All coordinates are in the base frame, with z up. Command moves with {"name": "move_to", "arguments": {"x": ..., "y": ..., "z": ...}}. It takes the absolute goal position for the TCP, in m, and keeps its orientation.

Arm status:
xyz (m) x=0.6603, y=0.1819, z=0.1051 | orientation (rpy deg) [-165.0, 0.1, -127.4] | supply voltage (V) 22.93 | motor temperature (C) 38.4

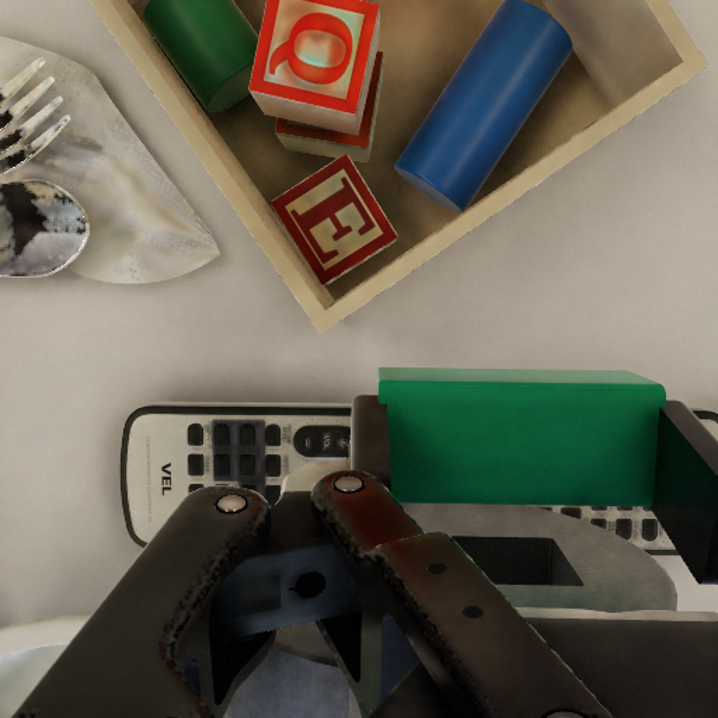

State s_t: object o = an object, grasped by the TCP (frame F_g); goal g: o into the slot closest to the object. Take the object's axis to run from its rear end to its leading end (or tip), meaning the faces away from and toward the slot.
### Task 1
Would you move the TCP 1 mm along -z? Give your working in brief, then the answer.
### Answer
Now at x=0.6603, y=0.1819, z=0.1051
Move by x=0.0000, y=0.0000, z=-0.0010
x: 0.6603 + 0.0000 = 0.6603
y: 0.1819 + 0.0000 = 0.1819
z: 0.1051 - 0.0010 = 0.1041
Final answer: {"name": "move_to", "arguments": {"x": 0.6603, "y": 0.1819, "z": 0.1041}}
